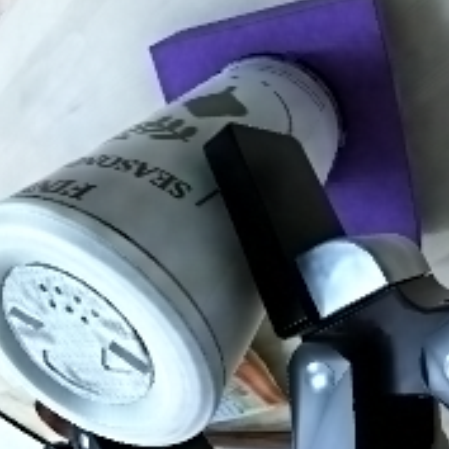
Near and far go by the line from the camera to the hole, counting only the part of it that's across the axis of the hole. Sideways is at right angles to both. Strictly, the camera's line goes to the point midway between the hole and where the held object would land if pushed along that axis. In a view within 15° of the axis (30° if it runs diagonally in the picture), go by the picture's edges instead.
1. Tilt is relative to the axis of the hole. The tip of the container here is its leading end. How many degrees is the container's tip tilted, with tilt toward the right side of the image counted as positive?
3.9°
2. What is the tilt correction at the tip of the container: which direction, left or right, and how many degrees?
Left, 3.9°
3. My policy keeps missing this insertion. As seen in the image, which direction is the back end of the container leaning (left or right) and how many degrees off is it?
Left, 3.9 degrees
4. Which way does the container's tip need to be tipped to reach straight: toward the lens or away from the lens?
Toward the lens, by 2.2°.
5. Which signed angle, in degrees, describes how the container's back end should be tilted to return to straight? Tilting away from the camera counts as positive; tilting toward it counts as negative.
+2.2°
